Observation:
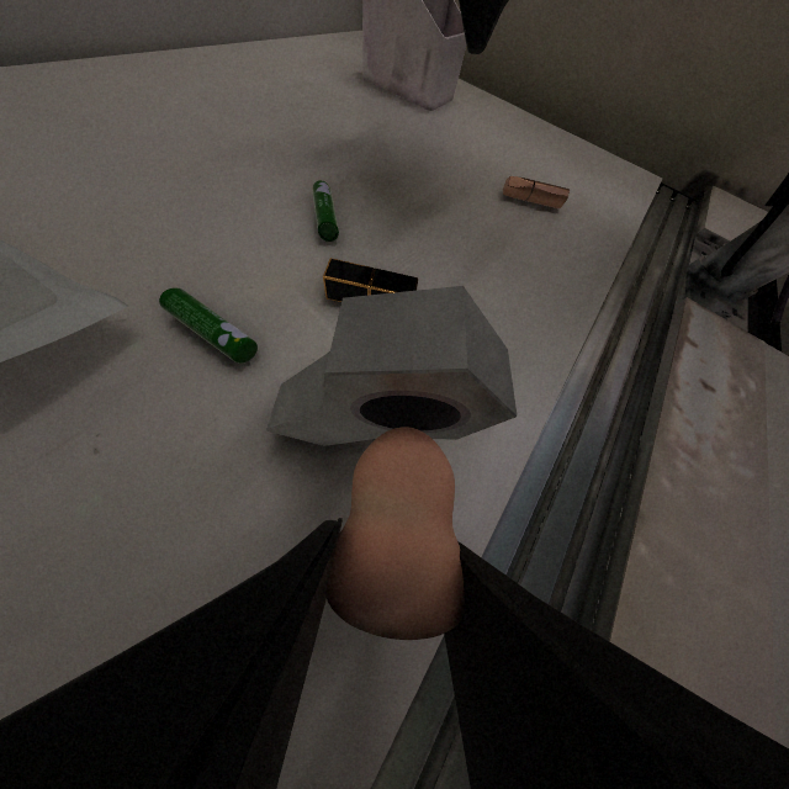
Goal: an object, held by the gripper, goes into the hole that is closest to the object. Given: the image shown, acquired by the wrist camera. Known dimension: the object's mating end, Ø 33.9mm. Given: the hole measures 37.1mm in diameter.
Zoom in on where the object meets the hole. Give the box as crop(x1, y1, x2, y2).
crop(190, 320, 560, 690)
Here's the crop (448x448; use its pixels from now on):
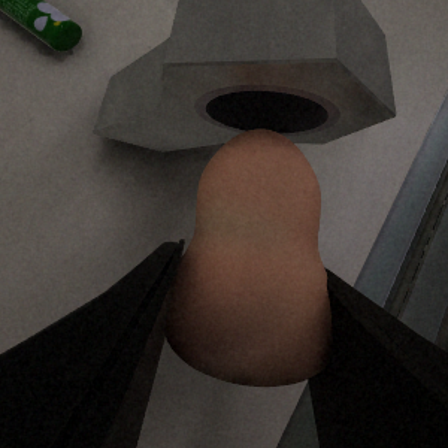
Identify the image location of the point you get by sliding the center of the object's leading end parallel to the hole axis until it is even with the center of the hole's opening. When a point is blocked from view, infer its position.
(264, 117)
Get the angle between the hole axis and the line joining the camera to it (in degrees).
70°
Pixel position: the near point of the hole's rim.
(267, 91)
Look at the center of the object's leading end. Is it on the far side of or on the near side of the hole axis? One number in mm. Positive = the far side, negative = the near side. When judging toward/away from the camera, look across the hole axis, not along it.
1.8
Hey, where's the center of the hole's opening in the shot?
(265, 116)
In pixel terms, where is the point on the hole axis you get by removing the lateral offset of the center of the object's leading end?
(265, 127)
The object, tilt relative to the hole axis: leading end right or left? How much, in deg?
0°
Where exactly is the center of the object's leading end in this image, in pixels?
(263, 129)
